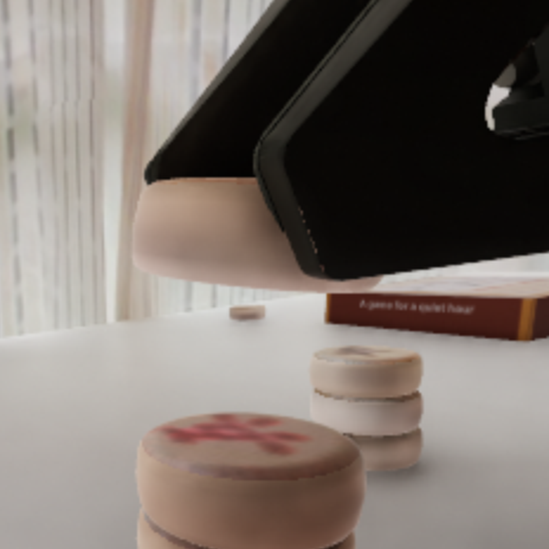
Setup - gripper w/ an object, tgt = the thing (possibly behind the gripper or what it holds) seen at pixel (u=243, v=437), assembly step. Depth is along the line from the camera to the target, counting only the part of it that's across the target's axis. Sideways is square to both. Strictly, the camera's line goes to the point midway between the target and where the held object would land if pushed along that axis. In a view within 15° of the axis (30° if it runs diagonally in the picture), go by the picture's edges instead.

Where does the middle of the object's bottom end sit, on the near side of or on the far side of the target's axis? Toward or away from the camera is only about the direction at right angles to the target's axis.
Near side

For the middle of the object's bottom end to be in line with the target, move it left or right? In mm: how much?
0.0 mm

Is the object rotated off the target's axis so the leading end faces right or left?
Left

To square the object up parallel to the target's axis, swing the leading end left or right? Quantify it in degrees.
Right, 9°
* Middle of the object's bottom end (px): (245,280)
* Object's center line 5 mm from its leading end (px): (253,235)
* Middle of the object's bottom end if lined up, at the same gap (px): (245,278)
